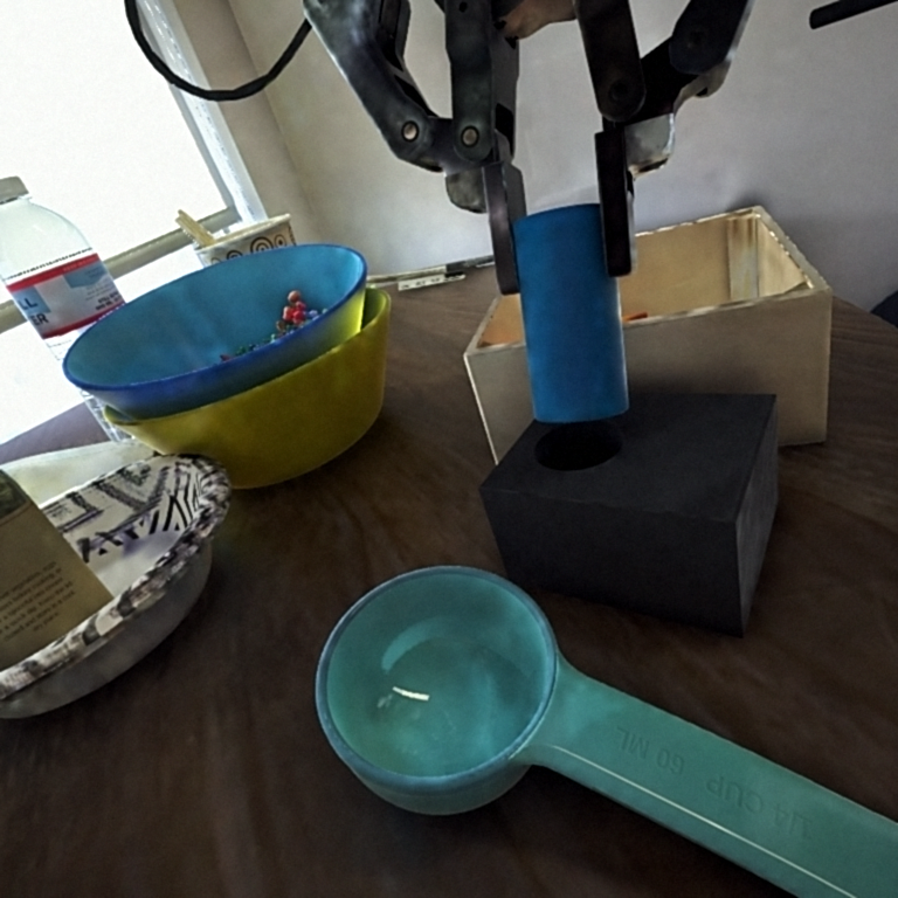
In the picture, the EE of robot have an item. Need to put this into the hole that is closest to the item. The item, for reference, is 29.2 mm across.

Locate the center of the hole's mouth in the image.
(578, 444)

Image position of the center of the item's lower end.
(580, 413)

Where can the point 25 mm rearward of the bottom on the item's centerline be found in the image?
(572, 334)

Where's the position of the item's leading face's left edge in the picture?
(534, 418)

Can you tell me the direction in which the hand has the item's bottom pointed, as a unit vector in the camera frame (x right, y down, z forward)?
[0.15, 0.97, 0.20]

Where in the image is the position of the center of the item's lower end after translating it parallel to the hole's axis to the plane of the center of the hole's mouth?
(587, 447)

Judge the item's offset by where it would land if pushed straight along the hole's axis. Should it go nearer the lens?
No

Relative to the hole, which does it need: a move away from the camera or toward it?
away

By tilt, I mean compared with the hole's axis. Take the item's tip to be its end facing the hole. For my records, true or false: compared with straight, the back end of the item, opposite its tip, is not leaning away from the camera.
False

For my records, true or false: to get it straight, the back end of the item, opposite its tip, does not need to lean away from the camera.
True

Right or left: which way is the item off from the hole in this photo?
It's off to the right.

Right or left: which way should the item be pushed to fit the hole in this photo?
It should be pushed to the left.

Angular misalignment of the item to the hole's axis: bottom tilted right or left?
Left

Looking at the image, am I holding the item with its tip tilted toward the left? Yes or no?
Yes

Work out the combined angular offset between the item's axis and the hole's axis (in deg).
20.4
